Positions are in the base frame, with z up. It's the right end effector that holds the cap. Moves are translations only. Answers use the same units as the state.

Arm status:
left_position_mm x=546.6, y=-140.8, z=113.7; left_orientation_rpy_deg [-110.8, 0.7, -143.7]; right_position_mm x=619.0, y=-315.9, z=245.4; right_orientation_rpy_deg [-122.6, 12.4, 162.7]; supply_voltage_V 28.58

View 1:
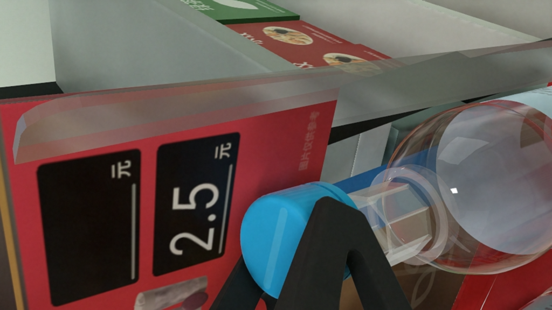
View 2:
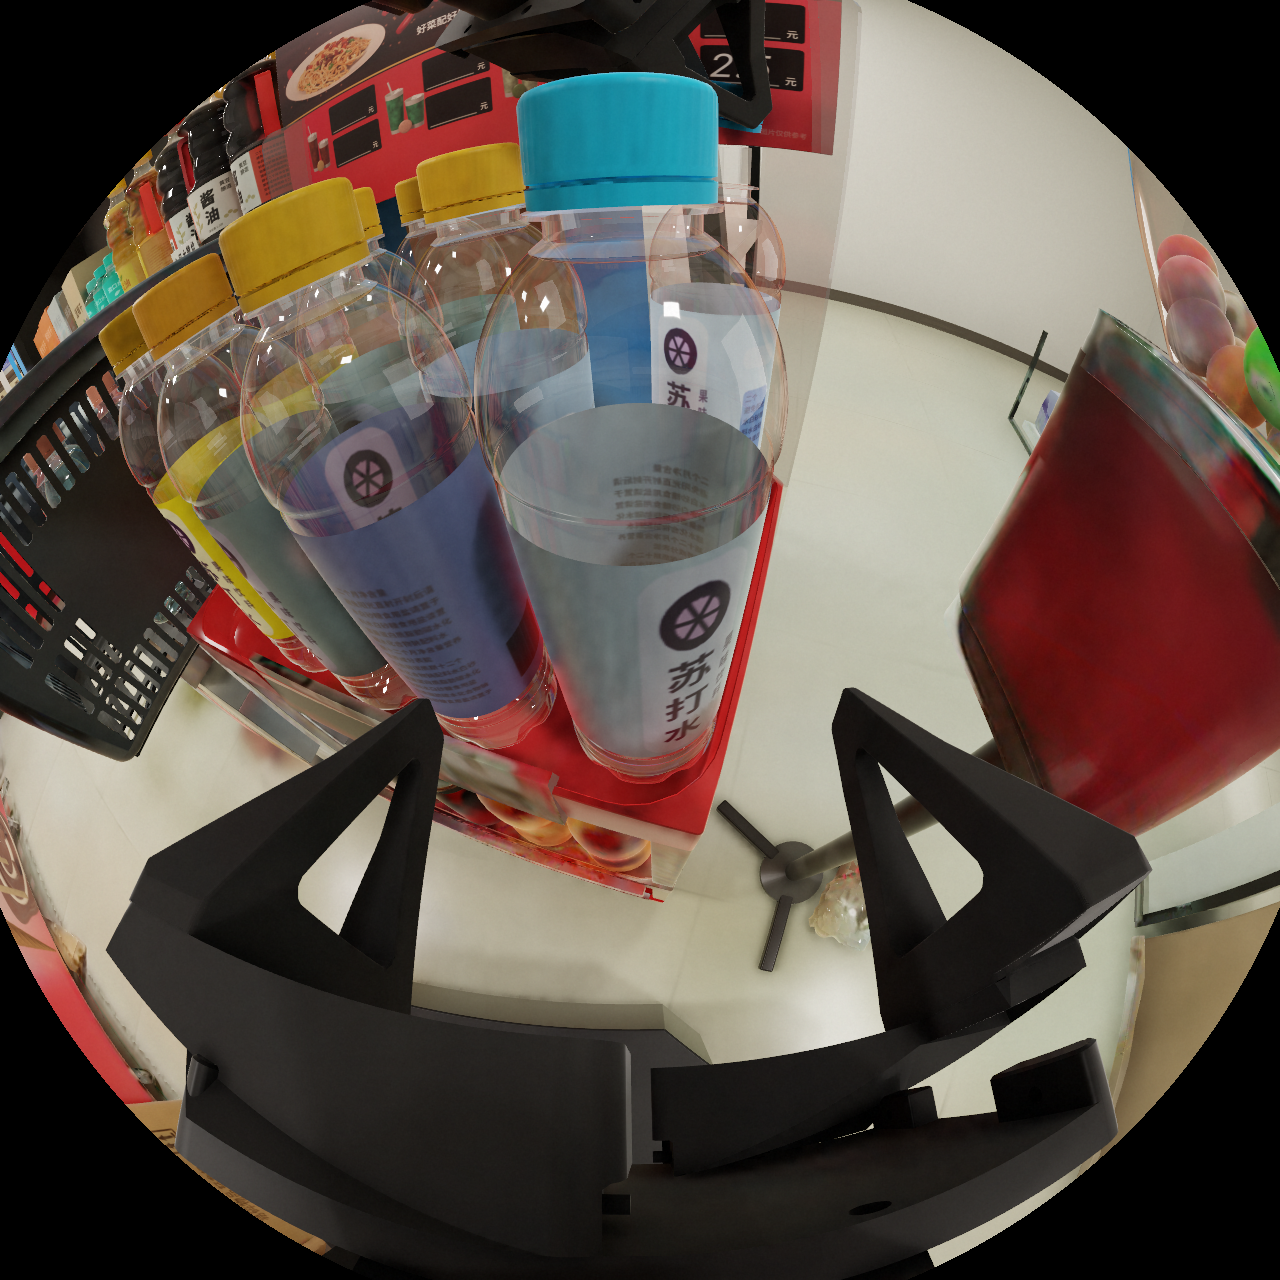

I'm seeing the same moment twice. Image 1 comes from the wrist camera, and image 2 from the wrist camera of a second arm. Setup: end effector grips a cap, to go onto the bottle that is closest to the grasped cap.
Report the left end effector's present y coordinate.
-140.8 mm
